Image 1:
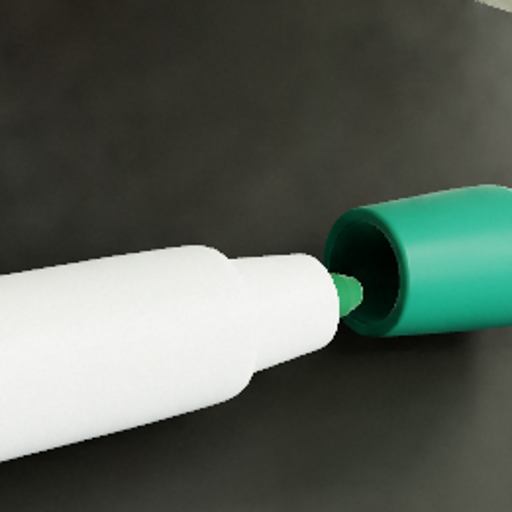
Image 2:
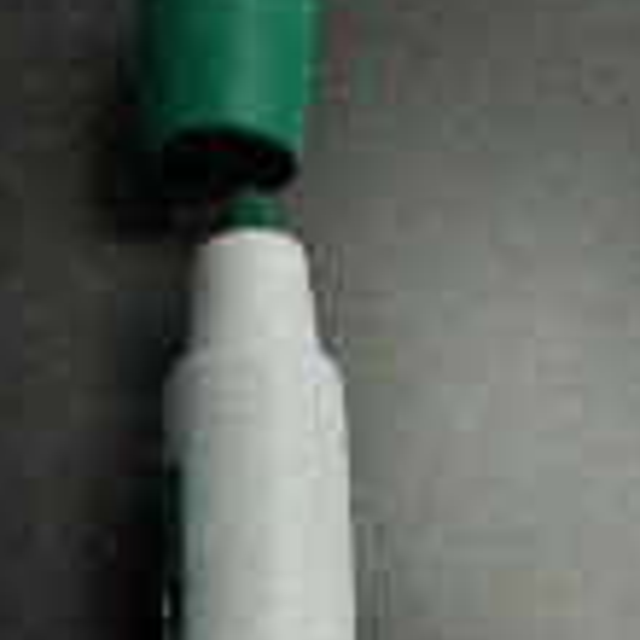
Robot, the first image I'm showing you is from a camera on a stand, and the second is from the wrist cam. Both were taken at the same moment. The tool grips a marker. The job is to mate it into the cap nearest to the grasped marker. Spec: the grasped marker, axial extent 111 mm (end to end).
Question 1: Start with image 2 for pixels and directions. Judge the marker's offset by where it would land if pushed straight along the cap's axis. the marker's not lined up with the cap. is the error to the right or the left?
to the right
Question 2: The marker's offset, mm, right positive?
3.2 mm
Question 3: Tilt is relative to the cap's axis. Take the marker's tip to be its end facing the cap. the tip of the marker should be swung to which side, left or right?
right
